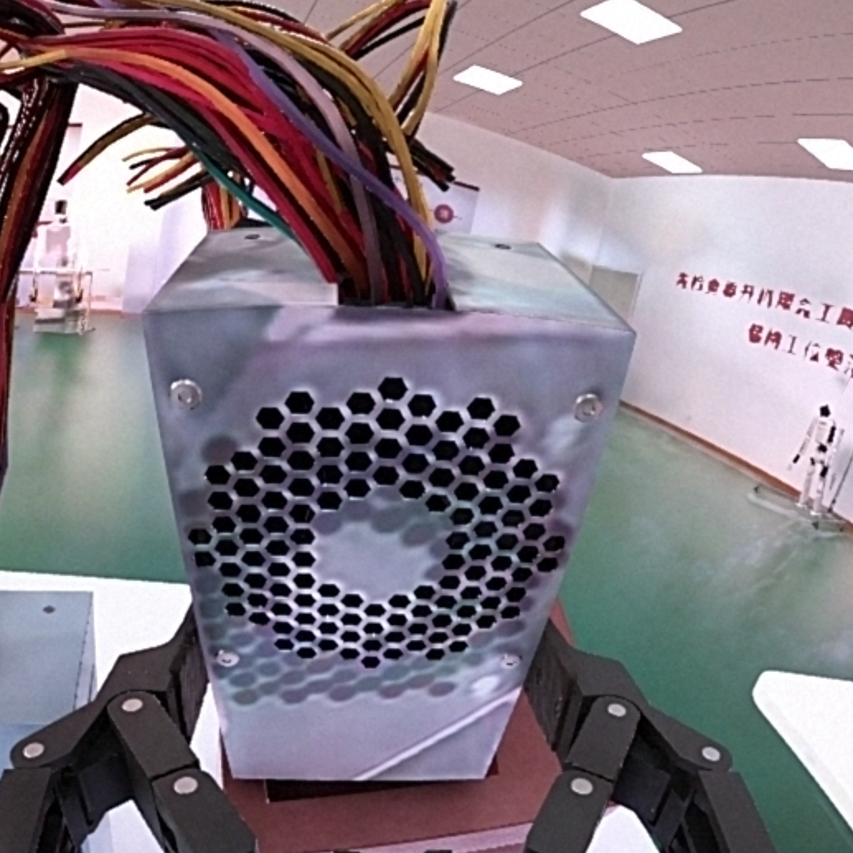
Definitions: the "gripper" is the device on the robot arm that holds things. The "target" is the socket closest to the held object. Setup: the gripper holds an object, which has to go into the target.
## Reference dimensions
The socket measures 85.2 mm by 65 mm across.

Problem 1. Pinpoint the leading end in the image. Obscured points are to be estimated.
(357, 701)

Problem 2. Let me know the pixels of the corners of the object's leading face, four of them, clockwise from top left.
(249, 633), (461, 635), (483, 778), (232, 777)

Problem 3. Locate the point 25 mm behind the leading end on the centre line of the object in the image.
(360, 656)

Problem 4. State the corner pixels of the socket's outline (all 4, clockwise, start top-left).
(253, 643), (464, 623), (501, 774), (265, 802)

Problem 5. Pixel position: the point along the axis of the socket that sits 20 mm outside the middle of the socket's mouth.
(377, 683)

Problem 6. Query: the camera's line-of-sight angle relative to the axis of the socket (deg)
25.0

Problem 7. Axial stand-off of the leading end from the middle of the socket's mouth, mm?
10 mm

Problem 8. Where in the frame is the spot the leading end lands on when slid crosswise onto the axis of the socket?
(375, 695)

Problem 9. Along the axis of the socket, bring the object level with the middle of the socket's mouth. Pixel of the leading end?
(356, 713)

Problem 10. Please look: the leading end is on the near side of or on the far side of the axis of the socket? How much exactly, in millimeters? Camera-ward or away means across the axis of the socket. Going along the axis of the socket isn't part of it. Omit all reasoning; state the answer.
3 mm to the near side

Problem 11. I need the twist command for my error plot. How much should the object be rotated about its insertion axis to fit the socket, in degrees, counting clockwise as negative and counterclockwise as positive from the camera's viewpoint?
7.1°

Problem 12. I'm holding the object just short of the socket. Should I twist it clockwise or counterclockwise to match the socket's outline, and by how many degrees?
Counterclockwise, 7.1 degrees.

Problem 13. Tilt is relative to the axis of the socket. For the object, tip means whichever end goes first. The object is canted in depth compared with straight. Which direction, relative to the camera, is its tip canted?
Toward the camera

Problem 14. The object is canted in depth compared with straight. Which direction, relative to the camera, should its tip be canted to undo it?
Away from the camera

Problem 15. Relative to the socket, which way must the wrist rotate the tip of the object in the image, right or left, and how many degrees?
Left, 1.9 degrees

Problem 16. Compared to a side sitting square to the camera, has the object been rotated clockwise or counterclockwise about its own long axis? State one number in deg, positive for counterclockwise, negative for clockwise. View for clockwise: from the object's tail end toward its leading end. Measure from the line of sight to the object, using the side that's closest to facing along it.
4.5
